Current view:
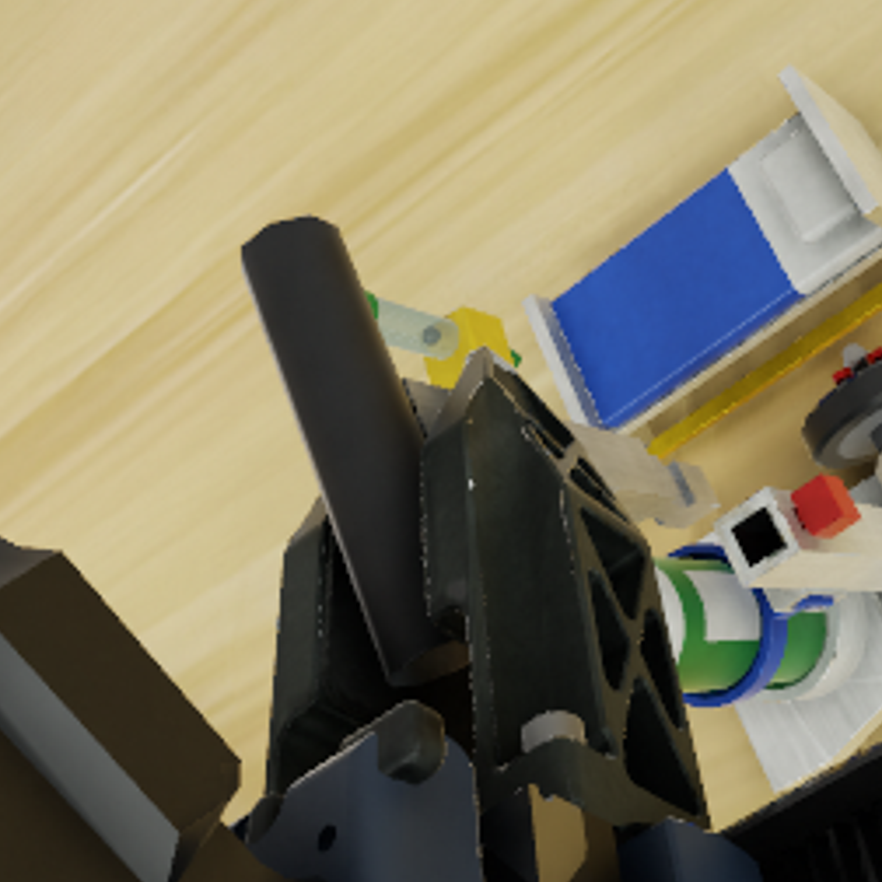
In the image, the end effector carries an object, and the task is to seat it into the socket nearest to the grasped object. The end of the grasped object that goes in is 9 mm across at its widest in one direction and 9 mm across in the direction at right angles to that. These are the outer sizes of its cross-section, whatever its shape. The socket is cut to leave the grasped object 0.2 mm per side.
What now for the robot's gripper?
Tilt the object's rear end 5° farther from the camera, pivoting on its leading end. Shift the object 5.9 mm down in the image and 3.8 mm closer to the camera. Then slide it straight in.
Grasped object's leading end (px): (700, 499)
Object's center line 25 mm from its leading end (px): (642, 488)
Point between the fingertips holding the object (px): (445, 390)
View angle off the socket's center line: 27°
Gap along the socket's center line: 17.3 mm
